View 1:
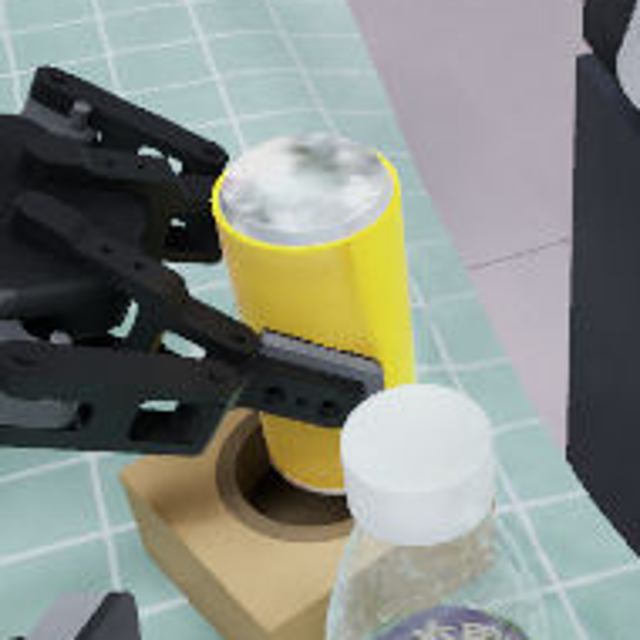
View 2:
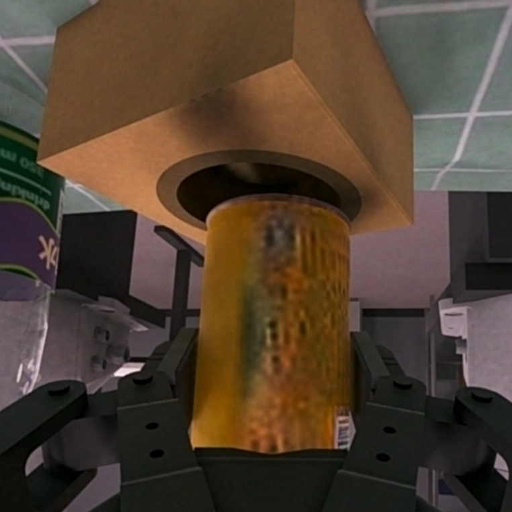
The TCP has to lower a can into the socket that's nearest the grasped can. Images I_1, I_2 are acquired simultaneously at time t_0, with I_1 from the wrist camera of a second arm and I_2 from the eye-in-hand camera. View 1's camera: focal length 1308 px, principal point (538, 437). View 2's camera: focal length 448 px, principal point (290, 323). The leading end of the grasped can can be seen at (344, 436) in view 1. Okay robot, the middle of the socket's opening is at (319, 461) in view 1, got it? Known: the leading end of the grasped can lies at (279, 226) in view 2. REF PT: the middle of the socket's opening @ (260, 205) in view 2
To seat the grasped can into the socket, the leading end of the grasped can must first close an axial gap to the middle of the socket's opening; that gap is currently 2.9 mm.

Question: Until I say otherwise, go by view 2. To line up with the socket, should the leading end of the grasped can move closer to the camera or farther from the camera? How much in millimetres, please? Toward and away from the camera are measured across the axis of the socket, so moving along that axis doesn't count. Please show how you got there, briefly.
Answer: View 2: leading end at (279, 226), socket at (260, 205)
View 1: leading end at (344, 436), socket at (319, 461)
Let g be the gap along the axis, d the offset away from view 2's camera, and s the offset to the right in view 2
s ≈ 6.8 mm
In view 2 it looks 6.3 mm out along the axis: 0.91 g + 0.42 d - 0.01 s = 6.3
In view 1 it looks 9.6 mm across the axis (right is positive): 1.0 d + 0.09 s = 9.6
Solving: g = 2.8 mm, d = 9.0 mm
=> 9.0 mm closer
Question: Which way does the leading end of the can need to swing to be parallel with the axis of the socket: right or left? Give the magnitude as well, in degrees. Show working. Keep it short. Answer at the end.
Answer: Leading end at (279, 226)
50 mm back along its center line: (273, 369)
If it were straight, that would be at (272, 369)
The difference has a component of 1.0 px right
At about 3.03 px/mm, that's 1.0 / 3.03 = 0.3 mm
Its tail end leans asin(0.3 / 50) = 0° that way
=> 0°
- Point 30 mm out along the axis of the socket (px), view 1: (307, 396)
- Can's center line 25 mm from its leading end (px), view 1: (336, 382)
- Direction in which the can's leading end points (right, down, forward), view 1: [0.00, 0.68, 0.73]
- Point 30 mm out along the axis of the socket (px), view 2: (255, 293)
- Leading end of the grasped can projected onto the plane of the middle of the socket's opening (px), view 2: (279, 218)
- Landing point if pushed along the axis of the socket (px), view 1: (345, 442)
